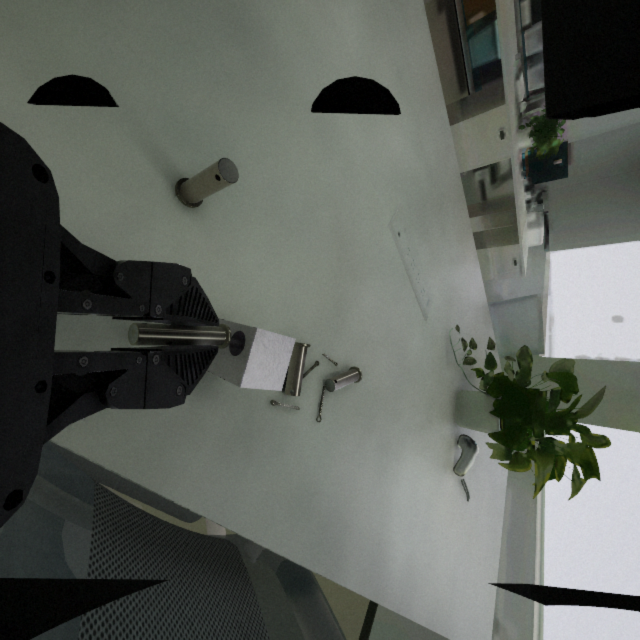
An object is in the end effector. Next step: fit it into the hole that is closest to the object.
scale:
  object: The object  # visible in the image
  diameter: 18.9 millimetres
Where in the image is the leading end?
x=223, y=336

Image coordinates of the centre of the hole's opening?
x=237, y=343

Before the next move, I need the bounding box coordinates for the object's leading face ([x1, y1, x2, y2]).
[215, 323, 231, 348]

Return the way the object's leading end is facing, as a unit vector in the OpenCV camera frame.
[0.56, 0.06, 0.82]

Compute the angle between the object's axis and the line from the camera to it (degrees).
52.3°

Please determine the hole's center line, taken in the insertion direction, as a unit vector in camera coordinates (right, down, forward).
[0.61, 0.24, 0.75]

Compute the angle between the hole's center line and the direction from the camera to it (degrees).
54.9°

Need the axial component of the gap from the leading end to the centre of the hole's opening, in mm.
10.4 mm

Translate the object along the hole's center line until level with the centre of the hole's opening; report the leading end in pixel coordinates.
x=235, y=338

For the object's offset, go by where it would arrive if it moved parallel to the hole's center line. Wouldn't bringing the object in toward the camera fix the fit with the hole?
Yes

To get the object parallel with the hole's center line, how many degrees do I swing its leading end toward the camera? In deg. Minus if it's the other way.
5.8

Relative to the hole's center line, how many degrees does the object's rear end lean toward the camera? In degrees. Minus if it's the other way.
5.8

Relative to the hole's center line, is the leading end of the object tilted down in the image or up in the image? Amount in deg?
Up, 9.5°

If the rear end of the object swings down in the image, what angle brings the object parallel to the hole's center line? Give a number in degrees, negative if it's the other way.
-9.5
